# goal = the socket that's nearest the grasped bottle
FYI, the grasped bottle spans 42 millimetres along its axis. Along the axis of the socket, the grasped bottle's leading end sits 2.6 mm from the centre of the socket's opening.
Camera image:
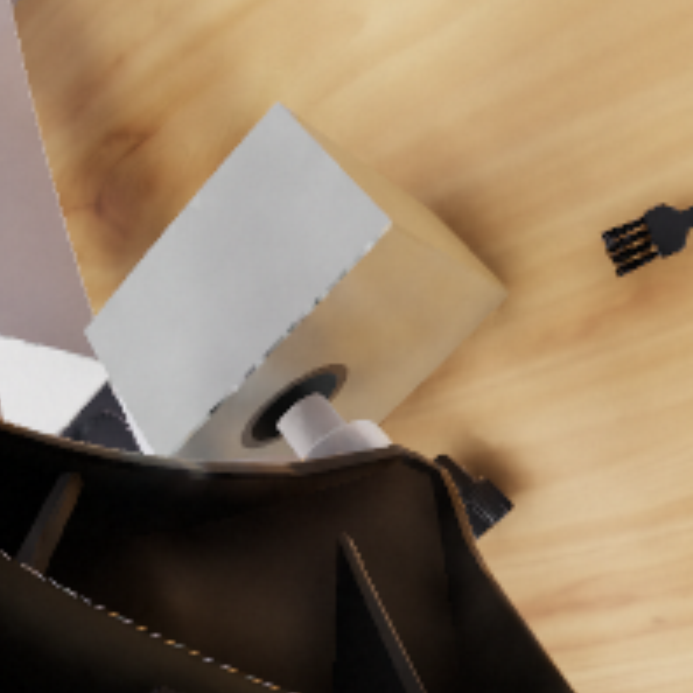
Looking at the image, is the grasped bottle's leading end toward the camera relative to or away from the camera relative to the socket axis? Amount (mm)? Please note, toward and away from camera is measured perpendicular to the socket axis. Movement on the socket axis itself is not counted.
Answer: Hard to tell from this view: probably between 5.0 mm toward and 5.0 mm away. A closer look or another angle would help.

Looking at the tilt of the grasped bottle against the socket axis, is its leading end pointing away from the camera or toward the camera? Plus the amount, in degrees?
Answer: Away, 3°
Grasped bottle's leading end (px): (300, 412)
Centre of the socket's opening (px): (295, 407)
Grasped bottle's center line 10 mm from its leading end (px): (329, 448)
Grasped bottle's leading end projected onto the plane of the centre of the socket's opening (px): (294, 403)
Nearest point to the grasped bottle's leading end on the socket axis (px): (302, 416)
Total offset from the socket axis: 2.7 mm
